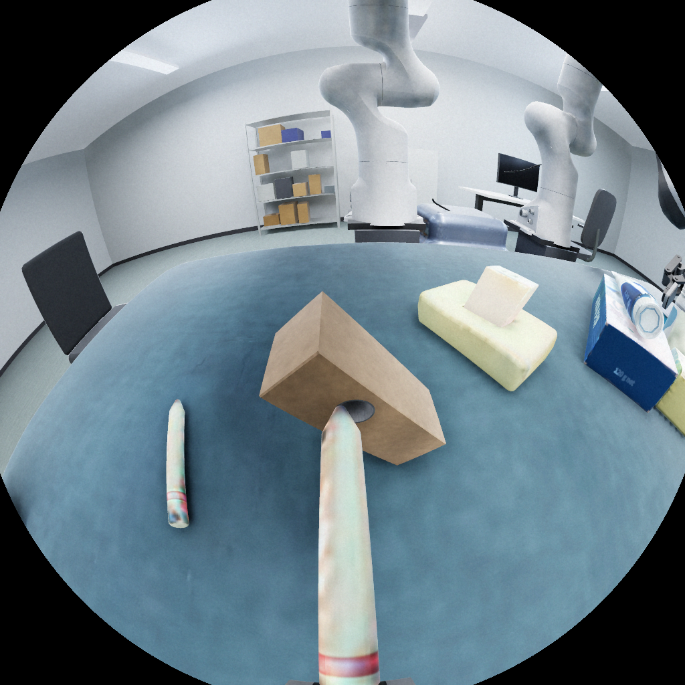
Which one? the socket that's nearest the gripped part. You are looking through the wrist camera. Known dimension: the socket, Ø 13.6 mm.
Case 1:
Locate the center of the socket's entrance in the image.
(354, 412)
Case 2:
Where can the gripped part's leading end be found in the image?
(340, 408)
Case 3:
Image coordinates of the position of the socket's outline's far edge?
(354, 422)
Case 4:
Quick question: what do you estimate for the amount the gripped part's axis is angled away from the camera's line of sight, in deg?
48 degrees
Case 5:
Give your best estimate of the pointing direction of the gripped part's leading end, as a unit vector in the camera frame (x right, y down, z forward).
[-0.03, -0.55, 0.84]
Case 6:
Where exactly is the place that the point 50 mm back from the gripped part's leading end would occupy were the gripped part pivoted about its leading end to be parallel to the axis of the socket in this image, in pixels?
(346, 565)
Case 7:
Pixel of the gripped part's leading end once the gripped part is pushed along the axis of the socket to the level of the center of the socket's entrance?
(340, 403)
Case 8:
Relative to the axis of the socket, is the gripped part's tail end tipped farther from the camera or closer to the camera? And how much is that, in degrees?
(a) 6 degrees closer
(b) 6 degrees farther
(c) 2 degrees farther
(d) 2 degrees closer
a
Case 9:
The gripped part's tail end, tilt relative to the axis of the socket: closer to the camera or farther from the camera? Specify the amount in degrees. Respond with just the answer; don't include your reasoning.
Closer, 6 degrees
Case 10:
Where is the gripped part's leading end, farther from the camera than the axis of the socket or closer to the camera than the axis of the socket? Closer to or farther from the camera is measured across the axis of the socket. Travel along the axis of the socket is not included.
Closer
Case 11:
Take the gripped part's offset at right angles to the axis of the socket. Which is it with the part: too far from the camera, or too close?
Too close to the camera, 6 mm.
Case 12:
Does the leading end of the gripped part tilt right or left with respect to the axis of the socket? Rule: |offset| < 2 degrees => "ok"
ok
